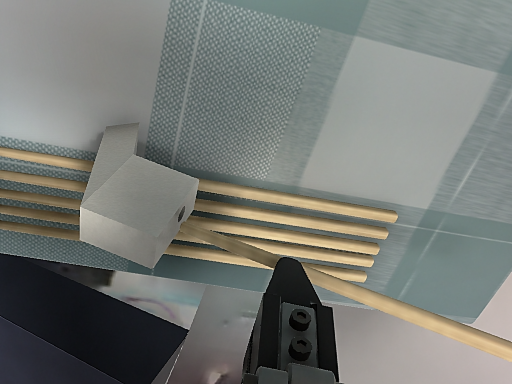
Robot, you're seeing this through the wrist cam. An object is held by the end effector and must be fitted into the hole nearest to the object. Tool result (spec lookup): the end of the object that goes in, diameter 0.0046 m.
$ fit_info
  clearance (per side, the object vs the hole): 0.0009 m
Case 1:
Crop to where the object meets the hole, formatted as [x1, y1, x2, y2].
[150, 180, 270, 300]
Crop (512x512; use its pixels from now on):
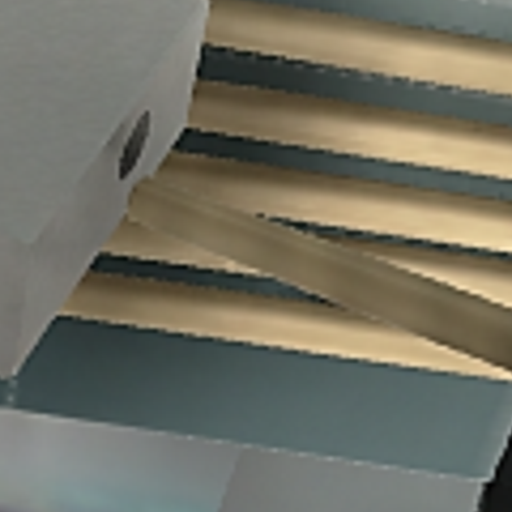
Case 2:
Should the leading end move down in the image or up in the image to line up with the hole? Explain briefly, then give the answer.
Leading end at (132,195), hole at (134,145)
Gap along the axis ≈ 2.1 mm
Pushed straight in, it lands at (110,186)
Its miss has a component of 47.4 px down in the image
Scale that way ≈ 11.54 px/mm
Offset = 47.4 / 11.54 = 4.1 mm
So: Up
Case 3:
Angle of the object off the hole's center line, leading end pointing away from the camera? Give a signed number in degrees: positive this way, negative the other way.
+4
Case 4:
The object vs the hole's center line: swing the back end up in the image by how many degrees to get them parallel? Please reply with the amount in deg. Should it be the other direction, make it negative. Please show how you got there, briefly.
Leading end at (132,195)
30 mm back along its center line: (455,318)
If it were straight, that would be at (455,322)
The difference has a component of 4.0 px up in the image
At about 11.93 px/mm, that's 4.0 / 11.93 = 0.3 mm
Its back end leans asin(0.3 / 30) = 1° that way, so its leading end points down in the image
So: -1
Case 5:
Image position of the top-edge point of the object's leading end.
(141,173)
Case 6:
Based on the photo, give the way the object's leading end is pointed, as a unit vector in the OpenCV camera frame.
[-0.93, -0.33, 0.17]
